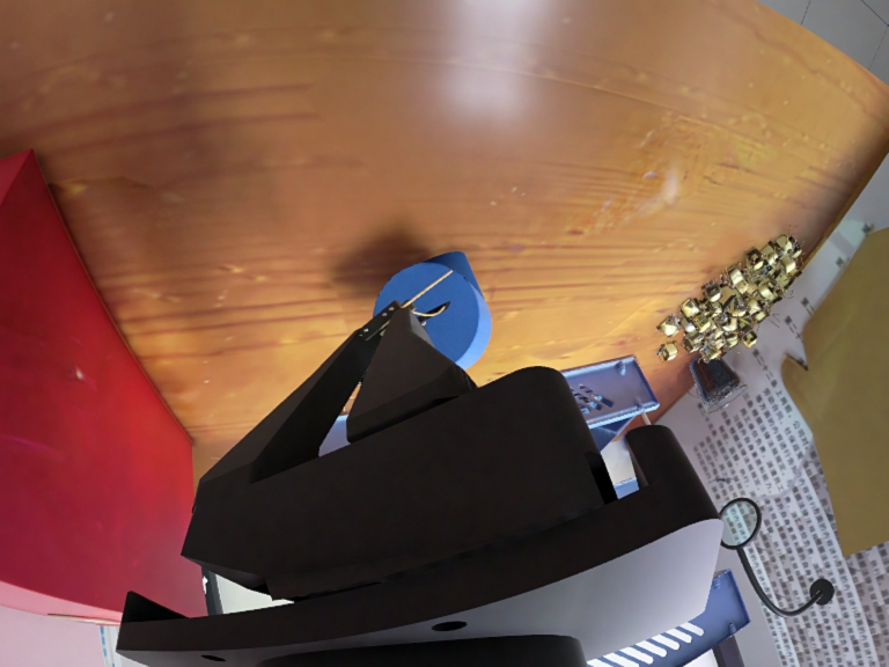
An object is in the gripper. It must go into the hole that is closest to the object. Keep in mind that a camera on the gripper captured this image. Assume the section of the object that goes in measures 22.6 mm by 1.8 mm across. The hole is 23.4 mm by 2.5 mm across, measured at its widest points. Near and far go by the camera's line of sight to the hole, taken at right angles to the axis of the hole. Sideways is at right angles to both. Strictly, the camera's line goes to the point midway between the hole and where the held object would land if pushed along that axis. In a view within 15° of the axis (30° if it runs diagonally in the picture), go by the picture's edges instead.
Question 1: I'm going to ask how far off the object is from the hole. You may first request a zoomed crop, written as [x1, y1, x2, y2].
[360, 240, 510, 390]
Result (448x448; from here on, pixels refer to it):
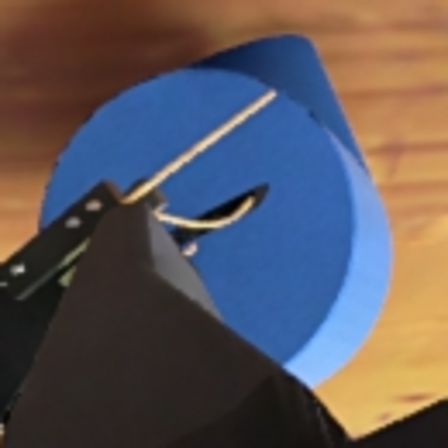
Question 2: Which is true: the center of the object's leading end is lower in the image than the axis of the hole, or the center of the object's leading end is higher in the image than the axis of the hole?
Lower
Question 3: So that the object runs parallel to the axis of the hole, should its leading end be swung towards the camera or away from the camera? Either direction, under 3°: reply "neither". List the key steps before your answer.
Leading end at x=188, y=251
10 mm back along its center line: x=171, y=256
If it were straight, that would be at x=164, y=241
The difference has a component of 12.3 px towards the camera
At about 7.37 px/mm, that's 12.3 / 7.37 = 1.7 mm
Its rear end leans asin(1.7 / 10) = 10° that way, so its leading end points away from the camera
Final answer: Towards
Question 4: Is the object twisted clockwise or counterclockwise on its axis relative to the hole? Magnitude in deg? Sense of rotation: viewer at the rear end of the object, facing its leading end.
Counterclockwise, 11°
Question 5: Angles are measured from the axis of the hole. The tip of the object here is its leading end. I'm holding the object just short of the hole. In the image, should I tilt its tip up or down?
Down
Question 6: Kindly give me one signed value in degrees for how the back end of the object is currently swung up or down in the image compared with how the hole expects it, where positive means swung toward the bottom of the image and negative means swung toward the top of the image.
+8°
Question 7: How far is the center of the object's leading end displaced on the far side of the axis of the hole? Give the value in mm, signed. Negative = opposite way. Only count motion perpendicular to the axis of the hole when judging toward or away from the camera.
-9.1
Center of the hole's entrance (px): x=190, y=230
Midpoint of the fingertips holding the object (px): x=91, y=276
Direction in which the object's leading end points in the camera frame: [0.17, -0.09, 0.98]
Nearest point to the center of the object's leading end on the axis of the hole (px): x=139, y=206
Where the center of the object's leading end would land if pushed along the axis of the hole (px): x=234, y=270
